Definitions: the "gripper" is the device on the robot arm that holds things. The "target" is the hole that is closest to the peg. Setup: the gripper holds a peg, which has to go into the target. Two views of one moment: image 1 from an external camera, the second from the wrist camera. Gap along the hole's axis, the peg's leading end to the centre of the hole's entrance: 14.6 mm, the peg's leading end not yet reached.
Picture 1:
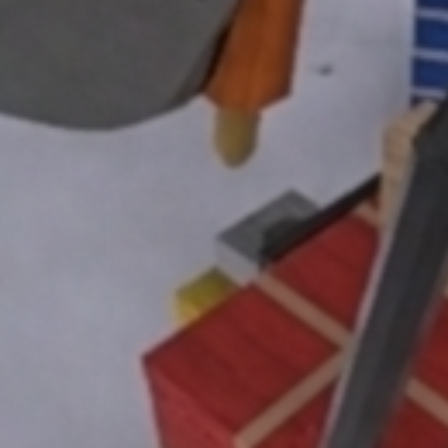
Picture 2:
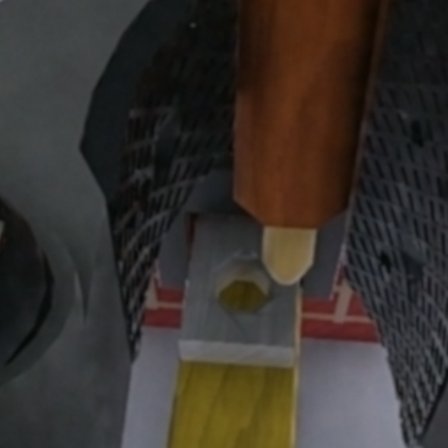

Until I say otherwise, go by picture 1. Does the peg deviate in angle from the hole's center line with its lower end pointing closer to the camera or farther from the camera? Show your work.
If it were straight, the peg would be seen about 53° from end-on
It's seen about 45° from end-on
Its top leans 53 - 45 = 8° closer to the camera, so its lower end points farther from the camera
Final answer: farther

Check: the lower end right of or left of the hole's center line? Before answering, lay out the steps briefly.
Lower end at (233, 161), hole at (293, 236)
Gap along the axis ≈ 14.6 mm
Pushed straight in, it lands at (239, 238)
Its miss has a component of 53.6 px left
Scale that way ≈ 6.75 px/mm
Offset = 53.6 / 6.75 = 7.9 mm
Final answer: left

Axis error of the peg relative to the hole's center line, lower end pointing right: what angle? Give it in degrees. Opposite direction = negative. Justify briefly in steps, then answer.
Lower end at (233, 161)
20 mm back along its center line: (244, 53)
If it were straight, that would be at (223, 41)
The difference has a component of 21.0 px right
At about 7.93 px/mm, that's 21.0 / 7.93 = 2.6 mm
Its top leans asin(2.6 / 20) = 7° that way, so its lower end points left
Final answer: -7
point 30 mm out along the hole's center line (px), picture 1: (286, 70)
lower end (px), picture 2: (285, 275)
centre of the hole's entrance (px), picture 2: (242, 284)
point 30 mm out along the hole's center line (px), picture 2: (246, 164)
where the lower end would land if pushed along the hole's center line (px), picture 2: (279, 324)

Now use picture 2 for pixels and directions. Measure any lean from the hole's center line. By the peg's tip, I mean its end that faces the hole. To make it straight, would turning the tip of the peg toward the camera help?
No

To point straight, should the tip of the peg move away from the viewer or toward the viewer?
away
